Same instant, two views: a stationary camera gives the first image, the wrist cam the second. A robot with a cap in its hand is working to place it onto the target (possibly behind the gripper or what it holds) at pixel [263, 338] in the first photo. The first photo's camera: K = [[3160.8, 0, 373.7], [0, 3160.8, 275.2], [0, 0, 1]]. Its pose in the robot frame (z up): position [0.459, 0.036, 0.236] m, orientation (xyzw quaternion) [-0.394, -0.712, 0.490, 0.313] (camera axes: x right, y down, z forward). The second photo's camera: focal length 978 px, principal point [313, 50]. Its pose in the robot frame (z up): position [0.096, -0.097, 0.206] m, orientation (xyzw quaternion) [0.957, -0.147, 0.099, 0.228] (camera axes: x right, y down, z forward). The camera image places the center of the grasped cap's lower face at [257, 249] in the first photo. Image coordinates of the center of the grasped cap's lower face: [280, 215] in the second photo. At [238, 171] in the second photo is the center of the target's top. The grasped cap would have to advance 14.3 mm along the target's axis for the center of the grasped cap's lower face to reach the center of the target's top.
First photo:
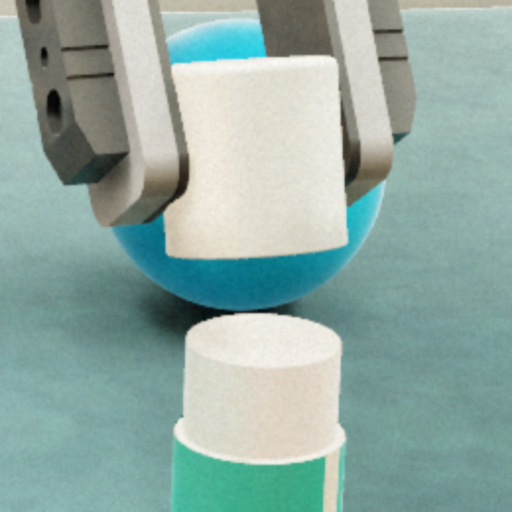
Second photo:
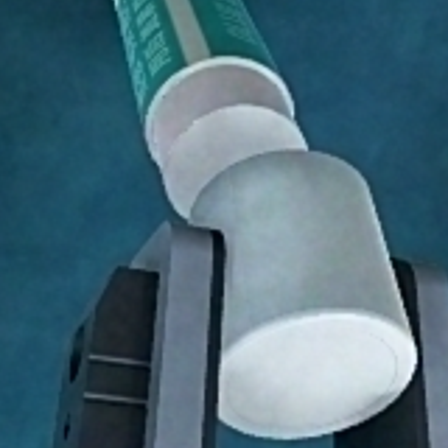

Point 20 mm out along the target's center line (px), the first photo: [270, 203]
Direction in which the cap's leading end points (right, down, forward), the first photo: [0.06, 0.99, 0.10]
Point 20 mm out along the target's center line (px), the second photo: [266, 249]
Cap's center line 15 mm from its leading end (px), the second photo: [298, 305]
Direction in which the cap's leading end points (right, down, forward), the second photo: [-0.17, -0.62, 0.77]
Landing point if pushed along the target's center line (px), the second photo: [259, 162]
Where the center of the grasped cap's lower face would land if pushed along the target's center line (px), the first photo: [252, 345]

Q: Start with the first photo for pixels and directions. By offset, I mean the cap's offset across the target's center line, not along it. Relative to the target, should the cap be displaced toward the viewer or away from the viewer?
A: Away from the viewer

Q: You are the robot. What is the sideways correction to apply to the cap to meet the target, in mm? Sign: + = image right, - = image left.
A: +1.6 mm

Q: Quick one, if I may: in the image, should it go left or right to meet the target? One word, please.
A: right

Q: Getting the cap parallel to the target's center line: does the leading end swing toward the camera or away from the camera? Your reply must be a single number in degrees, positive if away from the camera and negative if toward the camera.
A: 13.0

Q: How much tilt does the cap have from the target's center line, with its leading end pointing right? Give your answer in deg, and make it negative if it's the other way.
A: 6.3

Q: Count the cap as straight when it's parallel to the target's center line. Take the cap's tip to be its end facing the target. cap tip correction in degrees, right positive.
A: -6.3

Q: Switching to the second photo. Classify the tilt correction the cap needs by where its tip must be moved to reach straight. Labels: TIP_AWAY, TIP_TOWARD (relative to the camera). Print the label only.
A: TIP_AWAY

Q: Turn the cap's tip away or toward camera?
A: away
